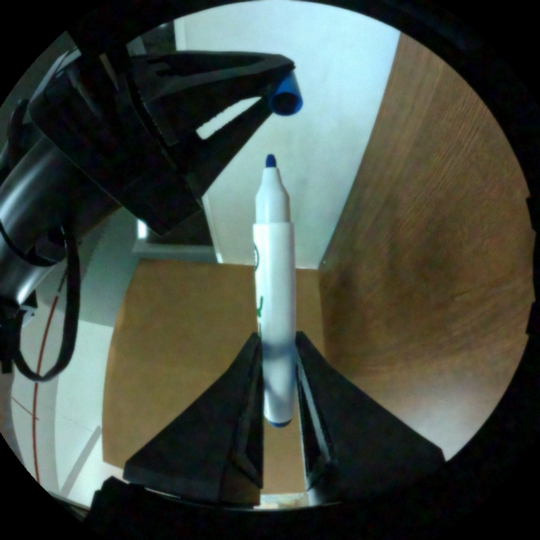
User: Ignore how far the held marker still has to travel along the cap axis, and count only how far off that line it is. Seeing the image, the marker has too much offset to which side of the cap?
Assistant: The left
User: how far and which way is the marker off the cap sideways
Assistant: 8.1 mm left
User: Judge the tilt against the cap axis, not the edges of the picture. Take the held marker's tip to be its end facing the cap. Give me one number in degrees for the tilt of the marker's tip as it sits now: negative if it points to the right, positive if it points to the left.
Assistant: -2°
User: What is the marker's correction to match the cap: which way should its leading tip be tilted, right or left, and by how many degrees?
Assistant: Left, 2 degrees
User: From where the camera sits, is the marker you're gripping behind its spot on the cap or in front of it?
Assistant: Behind
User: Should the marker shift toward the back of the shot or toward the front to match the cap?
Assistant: Toward the front
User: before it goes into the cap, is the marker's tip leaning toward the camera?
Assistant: yes
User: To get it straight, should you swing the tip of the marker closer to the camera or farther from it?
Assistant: farther
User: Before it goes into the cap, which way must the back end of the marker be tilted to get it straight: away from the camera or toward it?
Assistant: The back end must be tilted 22° toward the camera.
